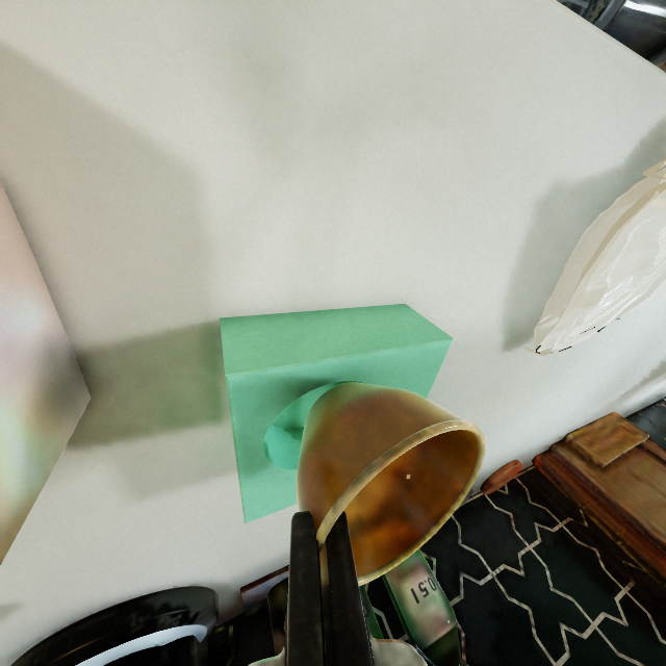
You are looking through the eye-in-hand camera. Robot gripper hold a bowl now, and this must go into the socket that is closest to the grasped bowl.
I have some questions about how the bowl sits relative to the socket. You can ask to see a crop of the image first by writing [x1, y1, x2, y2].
[180, 160, 580, 560]
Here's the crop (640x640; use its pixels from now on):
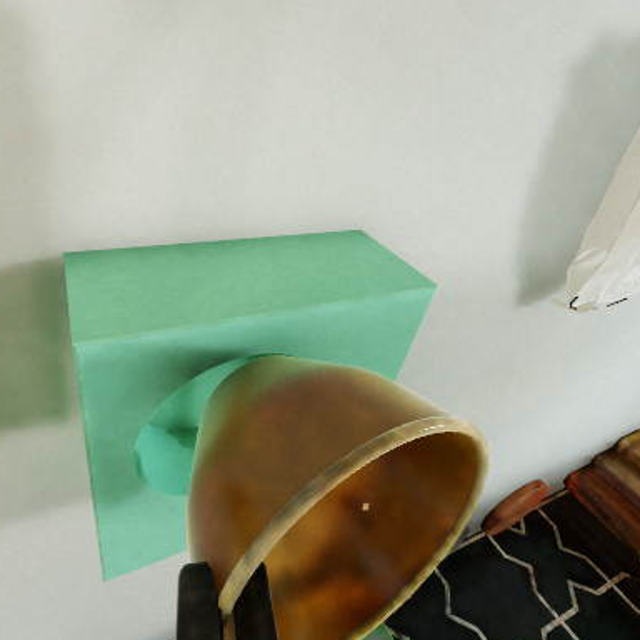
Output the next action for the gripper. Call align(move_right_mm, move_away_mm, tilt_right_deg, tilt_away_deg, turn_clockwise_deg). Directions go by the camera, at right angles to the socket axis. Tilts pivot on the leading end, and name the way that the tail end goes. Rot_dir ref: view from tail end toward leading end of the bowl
align(-8.8, 13.0, -7, 6, 0)
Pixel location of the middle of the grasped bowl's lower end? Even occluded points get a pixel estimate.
[254, 404]
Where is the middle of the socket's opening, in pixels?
[236, 430]
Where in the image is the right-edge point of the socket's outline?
[322, 383]
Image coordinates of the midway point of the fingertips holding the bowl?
[217, 589]
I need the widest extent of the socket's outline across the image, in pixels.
207
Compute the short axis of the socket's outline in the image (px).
115
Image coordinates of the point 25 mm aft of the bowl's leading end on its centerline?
[299, 466]
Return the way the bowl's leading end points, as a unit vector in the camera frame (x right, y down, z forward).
[-0.46, -0.40, 0.80]
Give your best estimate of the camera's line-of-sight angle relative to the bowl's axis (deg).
51
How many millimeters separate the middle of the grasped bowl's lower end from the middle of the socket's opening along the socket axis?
3 mm
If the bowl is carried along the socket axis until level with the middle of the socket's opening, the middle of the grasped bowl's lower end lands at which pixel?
[249, 396]
